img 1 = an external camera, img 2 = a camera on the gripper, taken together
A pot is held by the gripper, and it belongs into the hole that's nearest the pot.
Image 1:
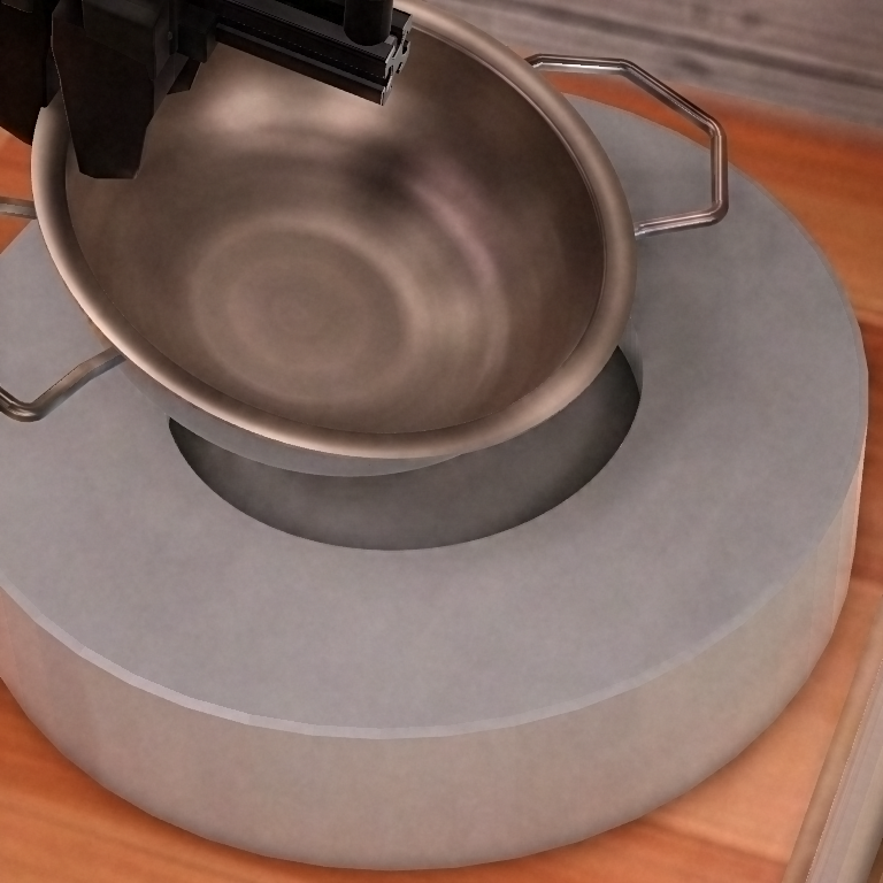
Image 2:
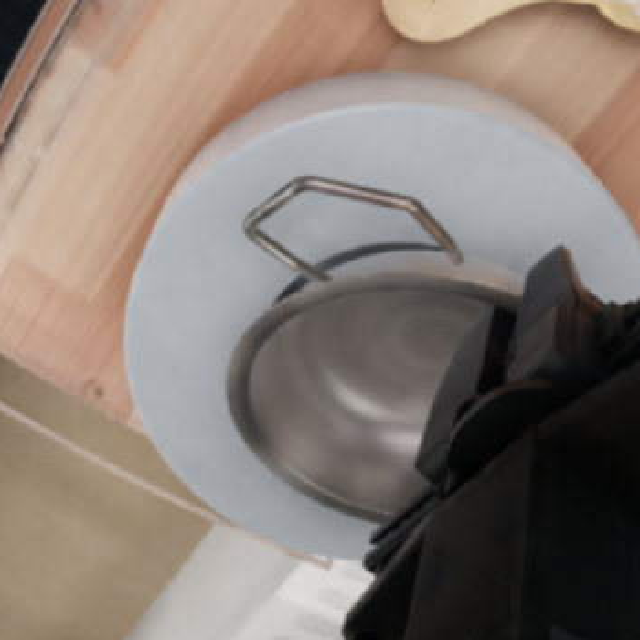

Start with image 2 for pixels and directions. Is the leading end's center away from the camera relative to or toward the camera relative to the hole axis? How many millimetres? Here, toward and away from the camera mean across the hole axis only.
toward, 12.8 mm

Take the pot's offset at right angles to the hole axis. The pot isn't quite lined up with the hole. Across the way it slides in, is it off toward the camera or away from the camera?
toward

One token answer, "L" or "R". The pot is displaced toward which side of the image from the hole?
R

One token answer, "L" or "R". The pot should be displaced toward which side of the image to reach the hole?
L

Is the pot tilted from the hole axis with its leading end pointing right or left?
right

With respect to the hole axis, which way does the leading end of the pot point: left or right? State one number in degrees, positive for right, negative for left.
13.6

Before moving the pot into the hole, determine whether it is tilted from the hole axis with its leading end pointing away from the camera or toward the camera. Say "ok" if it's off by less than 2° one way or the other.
toward

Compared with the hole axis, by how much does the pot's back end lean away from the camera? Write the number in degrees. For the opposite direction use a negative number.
12.9
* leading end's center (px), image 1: [298, 317]
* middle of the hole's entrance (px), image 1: [401, 369]
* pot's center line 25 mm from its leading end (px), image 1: [334, 219]
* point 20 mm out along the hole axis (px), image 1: [396, 278]
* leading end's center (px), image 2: [435, 338]
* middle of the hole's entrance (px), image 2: [396, 371]
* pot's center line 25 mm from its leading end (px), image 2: [426, 412]
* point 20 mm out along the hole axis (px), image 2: [403, 415]
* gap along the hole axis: 6.9 mm
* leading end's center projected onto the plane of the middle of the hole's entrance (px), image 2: [432, 324]
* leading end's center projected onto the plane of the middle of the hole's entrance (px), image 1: [301, 347]
